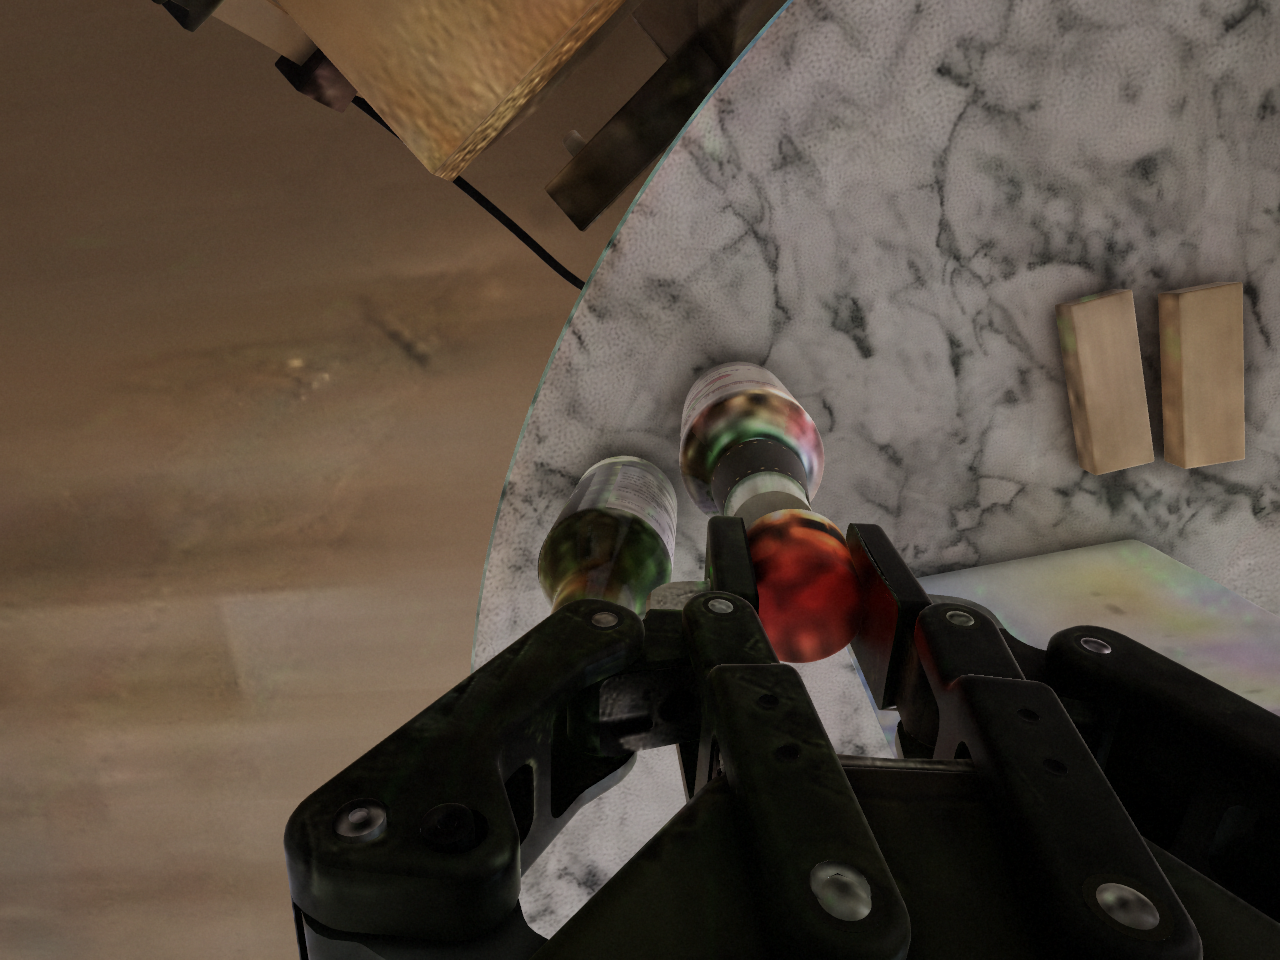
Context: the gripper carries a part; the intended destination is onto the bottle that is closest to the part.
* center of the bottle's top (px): [773, 533]
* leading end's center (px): [789, 559]
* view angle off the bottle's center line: 19.1°
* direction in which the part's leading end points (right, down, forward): [0.04, -0.41, 0.91]
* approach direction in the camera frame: [0.07, -0.25, 0.97]
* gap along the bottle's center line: 20 mm
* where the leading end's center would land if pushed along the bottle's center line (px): [780, 530]
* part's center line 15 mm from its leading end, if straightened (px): [798, 586]
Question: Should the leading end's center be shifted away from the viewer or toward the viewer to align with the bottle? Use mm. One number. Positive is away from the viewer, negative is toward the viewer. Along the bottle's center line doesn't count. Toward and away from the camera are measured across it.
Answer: 0
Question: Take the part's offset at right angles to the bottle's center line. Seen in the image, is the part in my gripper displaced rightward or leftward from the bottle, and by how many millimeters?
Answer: Rightward, 2 mm
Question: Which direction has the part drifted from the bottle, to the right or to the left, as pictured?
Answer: It has drifted to the right.
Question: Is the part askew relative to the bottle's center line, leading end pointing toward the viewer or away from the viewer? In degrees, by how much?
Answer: toward, 10.1°
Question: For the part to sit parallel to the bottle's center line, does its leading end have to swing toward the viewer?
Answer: no
